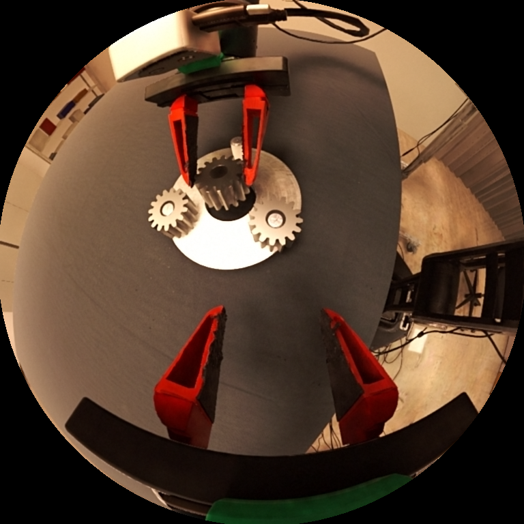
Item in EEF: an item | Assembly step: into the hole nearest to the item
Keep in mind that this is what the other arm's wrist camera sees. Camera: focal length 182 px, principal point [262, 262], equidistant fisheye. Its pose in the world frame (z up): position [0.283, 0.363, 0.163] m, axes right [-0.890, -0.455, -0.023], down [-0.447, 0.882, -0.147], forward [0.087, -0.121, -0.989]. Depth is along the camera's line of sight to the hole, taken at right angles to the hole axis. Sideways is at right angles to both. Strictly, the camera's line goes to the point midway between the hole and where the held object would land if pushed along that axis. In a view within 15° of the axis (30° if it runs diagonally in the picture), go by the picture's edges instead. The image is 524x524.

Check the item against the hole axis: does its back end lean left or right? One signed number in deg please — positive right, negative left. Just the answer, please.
-0.3
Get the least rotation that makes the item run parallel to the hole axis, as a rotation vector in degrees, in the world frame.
[-6, -8, 0]
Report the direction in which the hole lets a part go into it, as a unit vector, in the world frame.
[0.00, 0.00, -1.00]
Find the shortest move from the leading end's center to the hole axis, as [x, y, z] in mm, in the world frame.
[0.2, -1.1, 0.0]
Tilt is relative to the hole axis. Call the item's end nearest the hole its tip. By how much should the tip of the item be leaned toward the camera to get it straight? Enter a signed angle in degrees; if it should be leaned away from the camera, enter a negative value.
-9.9°
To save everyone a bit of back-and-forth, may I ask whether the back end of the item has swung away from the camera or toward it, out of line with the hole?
Away
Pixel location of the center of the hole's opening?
[229, 197]
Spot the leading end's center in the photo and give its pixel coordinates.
[226, 191]
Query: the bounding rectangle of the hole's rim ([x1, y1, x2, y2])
[205, 176, 255, 221]
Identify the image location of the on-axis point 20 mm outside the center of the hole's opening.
[225, 187]
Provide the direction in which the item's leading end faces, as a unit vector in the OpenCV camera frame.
[0.09, 0.30, 0.95]
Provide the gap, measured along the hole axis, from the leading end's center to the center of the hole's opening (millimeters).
14.2
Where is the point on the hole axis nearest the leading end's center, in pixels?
[226, 190]
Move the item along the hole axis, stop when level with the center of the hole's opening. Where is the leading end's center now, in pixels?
[229, 198]
